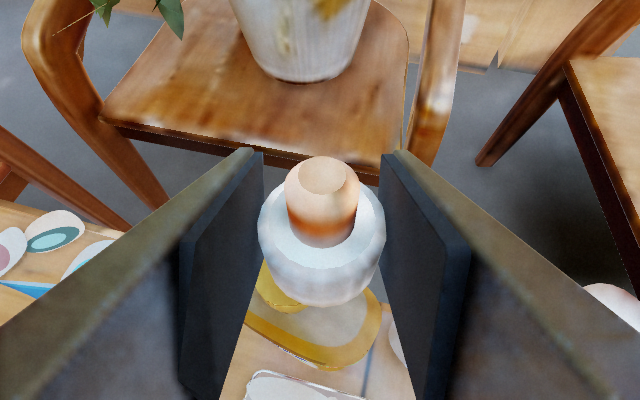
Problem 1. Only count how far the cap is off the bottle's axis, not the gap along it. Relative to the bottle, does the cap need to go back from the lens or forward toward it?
Back from the lens, 6.1 mm.
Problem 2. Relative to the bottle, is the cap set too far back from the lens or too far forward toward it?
Too far forward toward the lens, 6.1 mm.
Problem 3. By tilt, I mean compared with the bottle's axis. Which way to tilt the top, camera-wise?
Toward the camera.
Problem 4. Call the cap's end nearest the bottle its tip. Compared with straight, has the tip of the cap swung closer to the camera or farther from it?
closer
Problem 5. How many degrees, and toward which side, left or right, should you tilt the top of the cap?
2 degrees, left
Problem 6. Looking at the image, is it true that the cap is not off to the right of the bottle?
No
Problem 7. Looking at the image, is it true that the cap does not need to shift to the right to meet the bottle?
Yes
